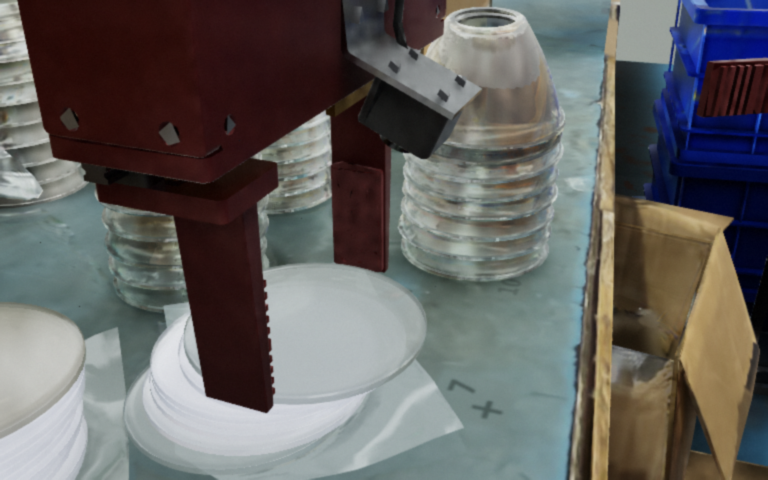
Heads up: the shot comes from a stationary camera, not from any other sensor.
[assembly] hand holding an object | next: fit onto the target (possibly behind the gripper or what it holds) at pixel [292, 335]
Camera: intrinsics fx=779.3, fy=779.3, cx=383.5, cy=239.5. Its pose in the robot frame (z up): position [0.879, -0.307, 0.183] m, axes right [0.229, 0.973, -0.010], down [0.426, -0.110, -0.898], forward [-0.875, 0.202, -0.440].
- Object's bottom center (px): (306, 327)
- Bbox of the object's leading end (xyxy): [183, 268, 426, 404]
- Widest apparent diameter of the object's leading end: 243 px
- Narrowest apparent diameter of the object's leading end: 135 px
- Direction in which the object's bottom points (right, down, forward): [0.00, 0.89, 0.45]
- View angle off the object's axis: 57°
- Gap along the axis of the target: 9.9 mm
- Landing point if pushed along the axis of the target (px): (307, 350)

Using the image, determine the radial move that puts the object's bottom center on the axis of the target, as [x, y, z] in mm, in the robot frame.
[-11.4, -4.1, 0.0]

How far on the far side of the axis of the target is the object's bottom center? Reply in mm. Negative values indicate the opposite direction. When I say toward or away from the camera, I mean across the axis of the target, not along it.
-10.9

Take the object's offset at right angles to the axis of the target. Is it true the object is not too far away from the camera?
Yes

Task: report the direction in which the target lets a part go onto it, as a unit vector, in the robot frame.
[0.00, 0.00, -1.00]

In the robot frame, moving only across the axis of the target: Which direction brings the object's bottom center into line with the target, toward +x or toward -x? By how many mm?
-x, 11.4 mm

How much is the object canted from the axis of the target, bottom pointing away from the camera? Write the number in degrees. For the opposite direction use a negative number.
1

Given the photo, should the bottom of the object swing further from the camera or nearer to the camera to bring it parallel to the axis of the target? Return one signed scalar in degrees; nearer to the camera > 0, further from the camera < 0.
1

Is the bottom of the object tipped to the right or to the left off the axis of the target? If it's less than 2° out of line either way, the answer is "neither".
neither

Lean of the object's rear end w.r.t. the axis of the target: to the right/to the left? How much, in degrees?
0°
